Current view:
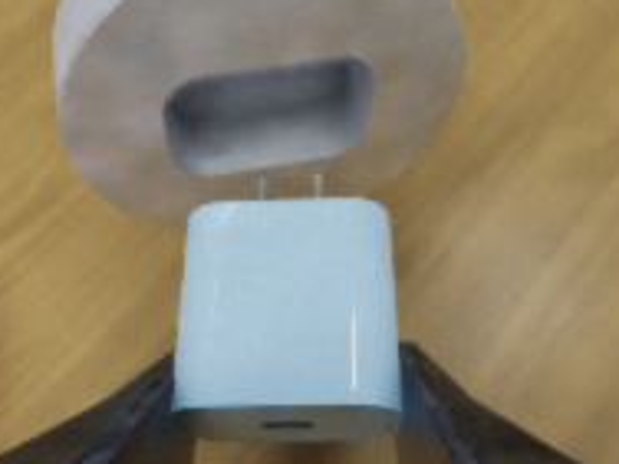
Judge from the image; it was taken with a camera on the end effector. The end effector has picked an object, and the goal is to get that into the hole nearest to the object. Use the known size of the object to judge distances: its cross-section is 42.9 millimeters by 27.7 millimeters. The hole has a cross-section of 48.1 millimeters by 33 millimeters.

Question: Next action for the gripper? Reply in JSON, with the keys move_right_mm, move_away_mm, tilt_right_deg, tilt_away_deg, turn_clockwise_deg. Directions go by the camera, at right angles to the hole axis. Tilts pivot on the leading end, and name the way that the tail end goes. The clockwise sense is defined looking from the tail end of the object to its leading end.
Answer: {"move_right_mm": -1.1, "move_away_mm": -7.7, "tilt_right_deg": 13, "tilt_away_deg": 0, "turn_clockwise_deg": 6}
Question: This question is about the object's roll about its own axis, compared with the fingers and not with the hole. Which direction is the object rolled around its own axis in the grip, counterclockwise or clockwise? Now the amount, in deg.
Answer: 1.8° counterclockwise
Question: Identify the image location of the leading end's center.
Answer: (290, 173)
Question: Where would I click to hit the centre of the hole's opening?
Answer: (271, 121)
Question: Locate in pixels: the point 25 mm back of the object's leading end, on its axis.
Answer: (289, 269)
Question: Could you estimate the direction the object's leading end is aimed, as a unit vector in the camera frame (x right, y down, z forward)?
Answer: [0.01, -0.88, 0.48]
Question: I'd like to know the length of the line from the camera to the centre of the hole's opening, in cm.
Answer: 15.7 cm
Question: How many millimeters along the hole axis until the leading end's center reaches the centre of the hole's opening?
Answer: 10.2 mm
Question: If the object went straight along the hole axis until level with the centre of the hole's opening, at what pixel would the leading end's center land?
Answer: (281, 140)
